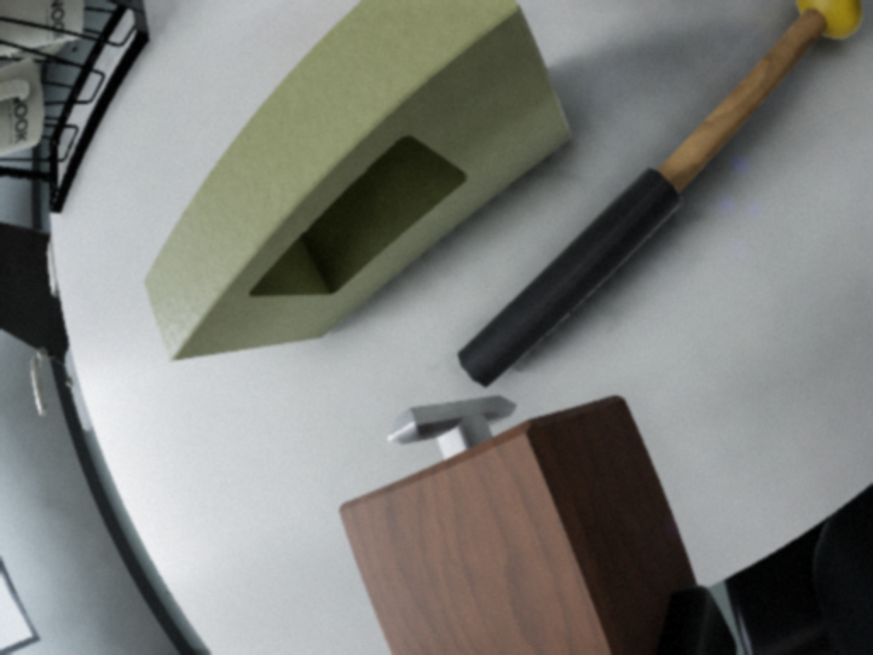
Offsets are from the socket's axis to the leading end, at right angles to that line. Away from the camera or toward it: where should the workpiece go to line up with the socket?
Away from it

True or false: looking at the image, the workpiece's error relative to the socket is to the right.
False

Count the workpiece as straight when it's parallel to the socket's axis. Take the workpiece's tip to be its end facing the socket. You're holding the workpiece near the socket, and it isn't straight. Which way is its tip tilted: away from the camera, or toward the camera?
away

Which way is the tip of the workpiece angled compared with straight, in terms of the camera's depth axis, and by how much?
Away from the camera, 12.4°

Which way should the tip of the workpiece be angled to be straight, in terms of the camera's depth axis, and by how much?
Toward the camera, 12.4°

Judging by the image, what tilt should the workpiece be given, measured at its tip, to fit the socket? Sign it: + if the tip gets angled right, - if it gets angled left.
-10.2°

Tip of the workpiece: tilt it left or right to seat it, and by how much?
Left by 10.2°

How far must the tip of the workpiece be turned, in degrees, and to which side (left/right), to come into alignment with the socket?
10.2 degrees, left
